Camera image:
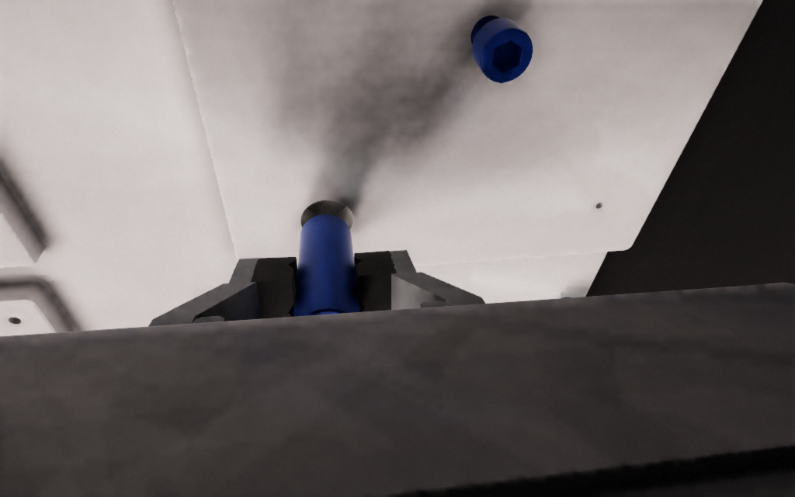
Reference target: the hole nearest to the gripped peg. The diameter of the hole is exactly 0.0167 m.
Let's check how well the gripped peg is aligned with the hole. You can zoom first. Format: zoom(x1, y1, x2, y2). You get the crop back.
zoom(160, 190, 400, 430)
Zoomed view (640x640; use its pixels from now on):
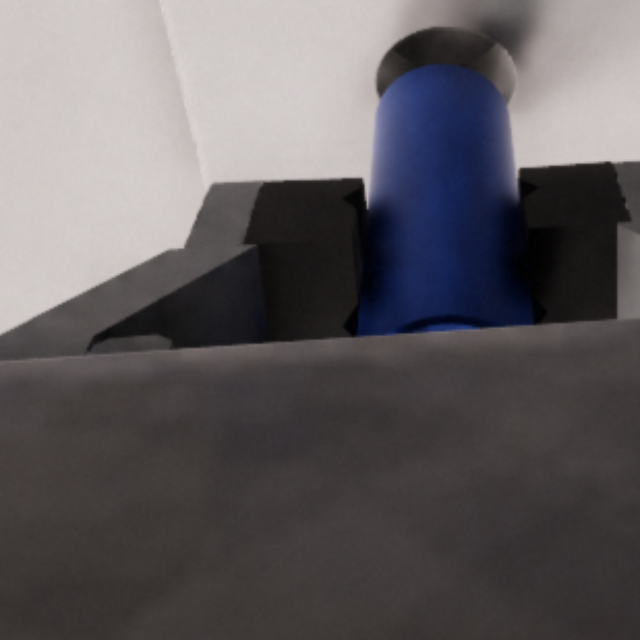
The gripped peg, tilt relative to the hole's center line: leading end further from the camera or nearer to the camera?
further
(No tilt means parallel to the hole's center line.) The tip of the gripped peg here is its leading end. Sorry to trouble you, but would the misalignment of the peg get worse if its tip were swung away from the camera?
Yes
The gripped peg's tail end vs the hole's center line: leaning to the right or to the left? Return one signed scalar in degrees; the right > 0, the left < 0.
-1
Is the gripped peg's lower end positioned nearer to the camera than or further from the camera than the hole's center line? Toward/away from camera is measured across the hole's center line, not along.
further
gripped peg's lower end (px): x=442, y=122
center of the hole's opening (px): x=446, y=82
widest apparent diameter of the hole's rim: 139 px
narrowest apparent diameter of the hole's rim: 106 px
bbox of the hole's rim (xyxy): [376, 27, 515, 133]
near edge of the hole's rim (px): x=443, y=26
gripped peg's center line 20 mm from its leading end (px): x=444, y=212
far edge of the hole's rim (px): x=450, y=134
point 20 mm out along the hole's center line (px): x=454, y=196
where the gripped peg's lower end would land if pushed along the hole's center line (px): x=441, y=92
